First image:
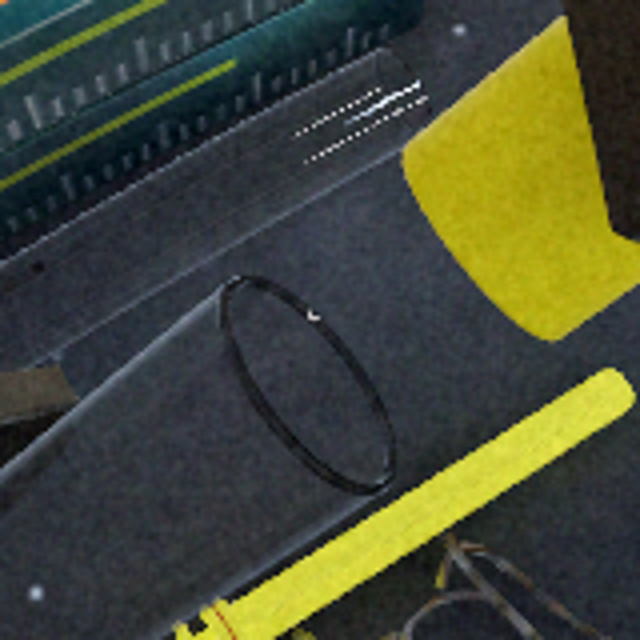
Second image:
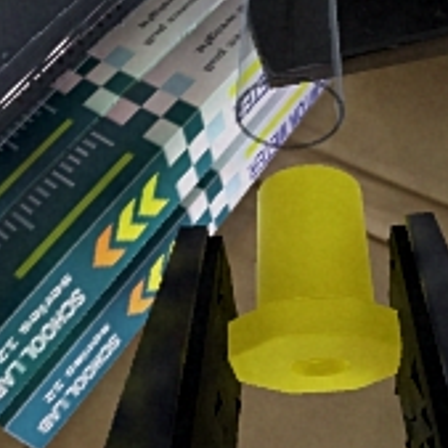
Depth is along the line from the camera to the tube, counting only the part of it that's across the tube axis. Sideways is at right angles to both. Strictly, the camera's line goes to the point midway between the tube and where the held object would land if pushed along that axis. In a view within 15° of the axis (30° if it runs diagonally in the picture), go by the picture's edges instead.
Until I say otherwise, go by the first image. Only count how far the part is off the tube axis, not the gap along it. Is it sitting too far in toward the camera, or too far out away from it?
Too far in toward the camera
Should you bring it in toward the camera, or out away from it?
Out away from it
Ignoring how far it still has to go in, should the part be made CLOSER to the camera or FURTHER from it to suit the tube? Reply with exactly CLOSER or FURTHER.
FURTHER
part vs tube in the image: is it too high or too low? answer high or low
high
